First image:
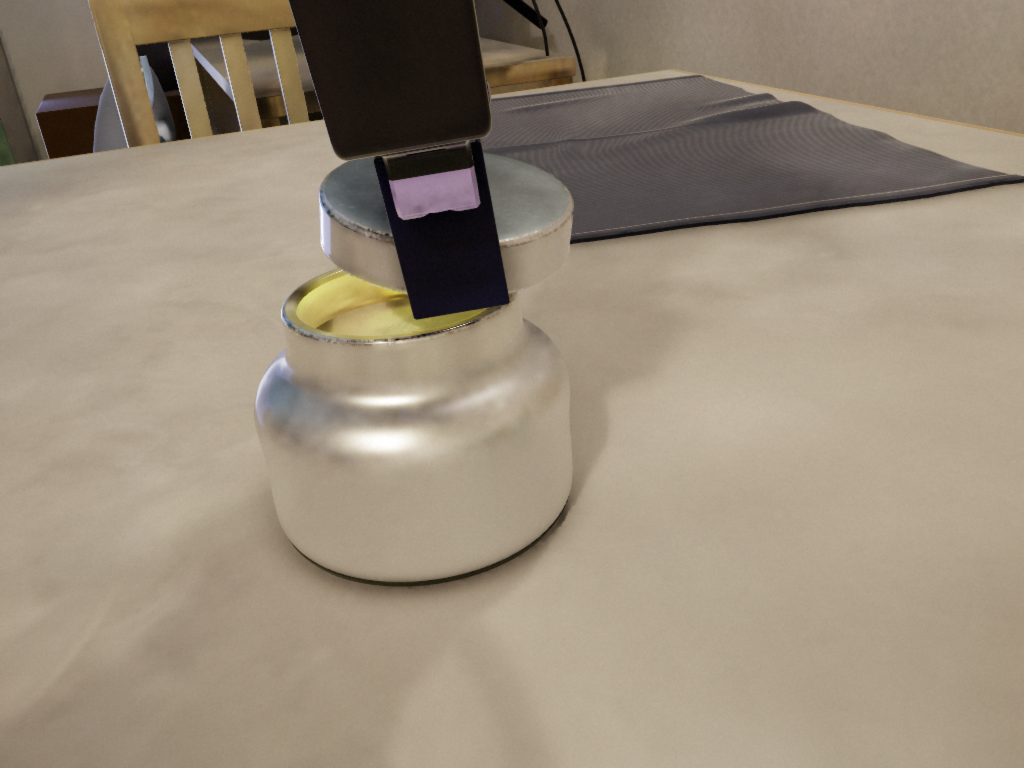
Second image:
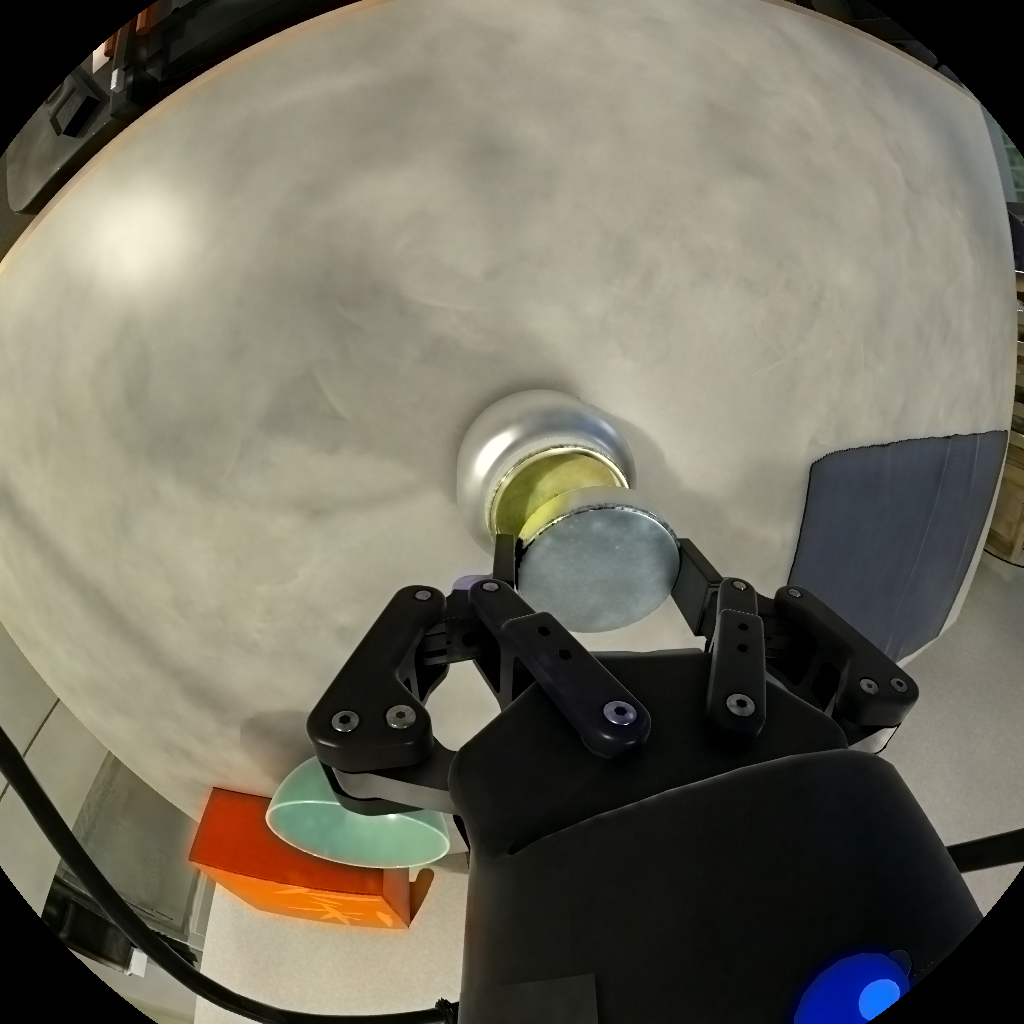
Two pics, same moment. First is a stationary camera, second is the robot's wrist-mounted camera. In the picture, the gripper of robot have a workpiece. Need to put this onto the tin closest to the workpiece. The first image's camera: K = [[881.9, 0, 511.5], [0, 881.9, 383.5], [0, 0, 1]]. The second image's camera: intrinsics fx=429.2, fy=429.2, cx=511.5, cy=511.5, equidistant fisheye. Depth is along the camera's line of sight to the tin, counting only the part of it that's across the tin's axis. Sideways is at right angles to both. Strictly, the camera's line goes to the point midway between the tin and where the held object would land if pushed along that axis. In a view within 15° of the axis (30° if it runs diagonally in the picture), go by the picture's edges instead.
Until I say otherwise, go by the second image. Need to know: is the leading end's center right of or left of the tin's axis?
Right
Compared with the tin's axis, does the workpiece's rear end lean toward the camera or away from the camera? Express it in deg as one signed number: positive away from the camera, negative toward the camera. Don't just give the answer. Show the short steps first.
Leading end at [595, 555]
10 mm back along its center line: [599, 572]
If it were straight, that would be at [603, 569]
The difference has a component of 1.0 px away from the camera
At about 2.09 px/mm, that's 1.0 / 2.09 = 0.5 mm
Its rear end leans asin(0.5 / 10) = 3° that way, so its leading end points toward the camera
Answer: 3
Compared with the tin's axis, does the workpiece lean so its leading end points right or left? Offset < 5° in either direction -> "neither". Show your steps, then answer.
Leading end at [595, 555]
10 mm back along its center line: [599, 572]
If it were straight, that would be at [603, 569]
The difference has a component of 5.0 px left
At about 2.68 px/mm, that's 5.0 / 2.68 = 1.9 mm
Its rear end leans asin(1.9 / 10) = 11° that way, so its leading end points right
Answer: Right
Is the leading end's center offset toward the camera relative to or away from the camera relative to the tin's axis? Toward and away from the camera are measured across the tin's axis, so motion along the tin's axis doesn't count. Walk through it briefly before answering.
The second image: leading end at [595, 555], tin at [563, 517]
The first image: leading end at [446, 238], tin at [400, 291]
Let g be the gap along the axis, d the offset away from the second image's camera, and s the offset to the right in the second image
s ≈ 4.1 mm
In the second image it looks 19.0 mm out along the axis: 0.5 g + 0.87 d - 0.02 s = 19.0
In the first image it looks 11.9 mm out along the axis: 0.94 g + 0.15 d + 0.32 s = 11.9
Solving: g = 8.5 mm, d = 17.0 mm
Answer: Away
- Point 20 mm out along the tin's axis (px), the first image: [389, 213]
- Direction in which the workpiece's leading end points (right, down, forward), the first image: [-0.07, 0.82, 0.57]
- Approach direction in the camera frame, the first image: [0.07, 0.89, 0.46]
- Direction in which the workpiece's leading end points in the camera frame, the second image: [0.02, -0.54, 0.84]
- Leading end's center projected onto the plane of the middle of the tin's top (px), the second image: [589, 544]
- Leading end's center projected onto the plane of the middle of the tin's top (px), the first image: [449, 270]
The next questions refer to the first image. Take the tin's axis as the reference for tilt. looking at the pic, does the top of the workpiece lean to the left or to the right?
right
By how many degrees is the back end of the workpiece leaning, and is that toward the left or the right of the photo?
7°, toward the right.
